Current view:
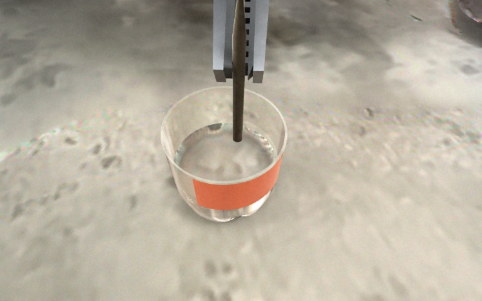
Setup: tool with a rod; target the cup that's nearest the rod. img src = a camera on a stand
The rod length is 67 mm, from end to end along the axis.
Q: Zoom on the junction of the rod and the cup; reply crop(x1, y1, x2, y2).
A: crop(130, 21, 410, 301)
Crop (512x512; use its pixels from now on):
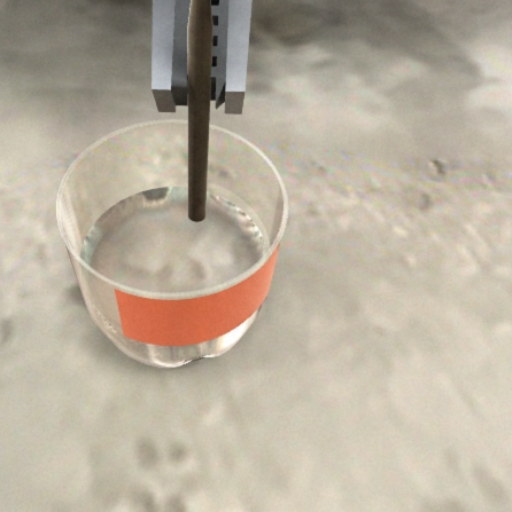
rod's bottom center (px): [196, 215]
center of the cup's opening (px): [172, 196]
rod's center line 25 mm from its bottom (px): [198, 140]
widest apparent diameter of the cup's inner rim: 223 px
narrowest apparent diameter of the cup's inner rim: 170 px
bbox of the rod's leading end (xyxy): [188, 209, 205, 222]
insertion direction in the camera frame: [-0.03, 0.60, 0.80]
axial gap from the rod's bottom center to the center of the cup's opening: 1.5 mm
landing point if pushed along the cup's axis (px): [196, 219]
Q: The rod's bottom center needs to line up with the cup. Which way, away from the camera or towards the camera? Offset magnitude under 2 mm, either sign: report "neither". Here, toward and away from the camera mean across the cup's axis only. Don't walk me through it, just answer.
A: away
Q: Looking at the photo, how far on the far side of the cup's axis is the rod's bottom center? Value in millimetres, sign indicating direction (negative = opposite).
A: -7.6
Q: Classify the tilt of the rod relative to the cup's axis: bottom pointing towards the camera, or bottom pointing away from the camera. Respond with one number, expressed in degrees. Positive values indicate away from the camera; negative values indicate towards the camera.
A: -1
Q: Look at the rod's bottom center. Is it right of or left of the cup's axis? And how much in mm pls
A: 6.0 mm right
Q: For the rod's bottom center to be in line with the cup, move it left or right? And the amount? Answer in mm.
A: 6.0 mm left
